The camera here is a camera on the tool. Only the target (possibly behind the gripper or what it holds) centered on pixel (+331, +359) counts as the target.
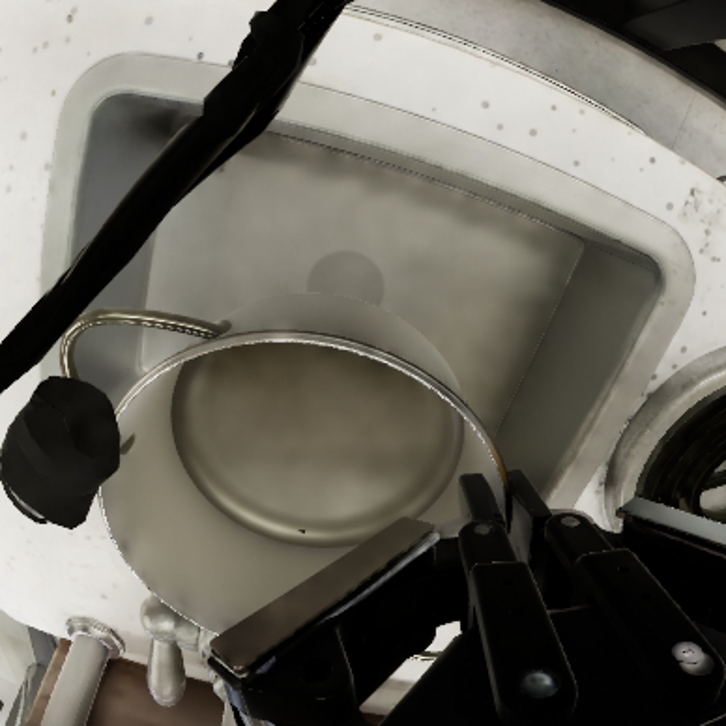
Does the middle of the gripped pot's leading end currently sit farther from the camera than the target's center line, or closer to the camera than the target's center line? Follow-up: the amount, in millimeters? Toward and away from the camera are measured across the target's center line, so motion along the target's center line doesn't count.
28.1 mm farther

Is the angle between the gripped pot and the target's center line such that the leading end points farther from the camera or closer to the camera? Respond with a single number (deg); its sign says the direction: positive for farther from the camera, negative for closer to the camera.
0

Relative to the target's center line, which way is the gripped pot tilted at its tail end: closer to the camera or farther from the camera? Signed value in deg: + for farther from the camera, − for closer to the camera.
0

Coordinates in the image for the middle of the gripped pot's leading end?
x=316, y=429

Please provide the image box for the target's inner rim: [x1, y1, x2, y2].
[68, 88, 675, 560]

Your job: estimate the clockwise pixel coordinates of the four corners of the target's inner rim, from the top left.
x=95, y=88, x=675, y=270, x=510, y=560, x=68, y=449

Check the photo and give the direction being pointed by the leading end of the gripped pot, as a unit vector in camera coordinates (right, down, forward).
[-0.06, -0.54, 0.84]

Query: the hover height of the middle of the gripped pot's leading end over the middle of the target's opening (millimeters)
6.9

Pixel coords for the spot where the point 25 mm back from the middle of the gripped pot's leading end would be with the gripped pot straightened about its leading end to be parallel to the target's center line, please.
x=308, y=467

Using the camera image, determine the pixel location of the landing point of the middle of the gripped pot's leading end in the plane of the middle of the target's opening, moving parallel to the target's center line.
x=317, y=420
